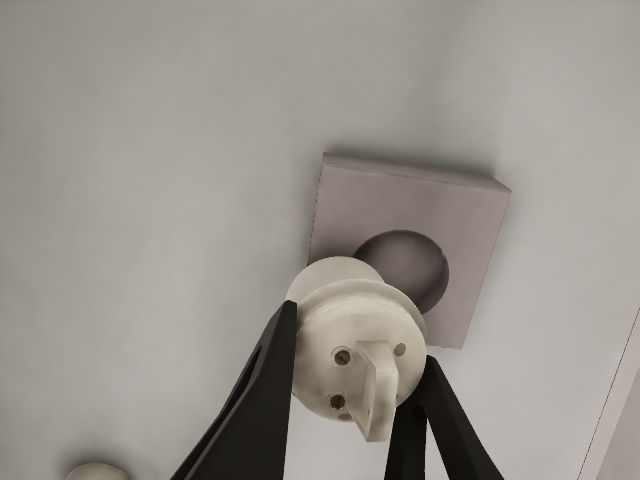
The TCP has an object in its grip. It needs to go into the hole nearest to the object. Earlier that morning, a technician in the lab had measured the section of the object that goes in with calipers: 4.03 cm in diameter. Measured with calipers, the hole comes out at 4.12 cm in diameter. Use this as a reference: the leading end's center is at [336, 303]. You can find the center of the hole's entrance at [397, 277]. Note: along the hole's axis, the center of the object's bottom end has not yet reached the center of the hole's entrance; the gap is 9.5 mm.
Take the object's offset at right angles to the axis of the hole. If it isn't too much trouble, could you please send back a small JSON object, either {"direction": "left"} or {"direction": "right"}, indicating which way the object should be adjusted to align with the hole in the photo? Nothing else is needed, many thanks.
{"direction": "right"}
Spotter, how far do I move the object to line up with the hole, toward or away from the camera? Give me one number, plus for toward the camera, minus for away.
+2 mm
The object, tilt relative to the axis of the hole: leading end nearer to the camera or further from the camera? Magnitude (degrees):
further, 0.5°
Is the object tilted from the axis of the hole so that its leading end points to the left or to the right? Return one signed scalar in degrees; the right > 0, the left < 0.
-9.2
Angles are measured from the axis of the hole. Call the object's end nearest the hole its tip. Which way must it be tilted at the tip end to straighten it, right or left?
right
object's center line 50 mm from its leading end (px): [365, 387]
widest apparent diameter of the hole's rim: 103 px
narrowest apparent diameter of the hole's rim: 91 px
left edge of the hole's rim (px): [346, 285]
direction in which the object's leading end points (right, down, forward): [-0.13, -0.34, 0.93]
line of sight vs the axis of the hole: 28.1°
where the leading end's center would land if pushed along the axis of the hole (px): [336, 291]
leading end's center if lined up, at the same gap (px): [400, 289]
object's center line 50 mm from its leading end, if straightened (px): [338, 393]
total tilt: 9.2°
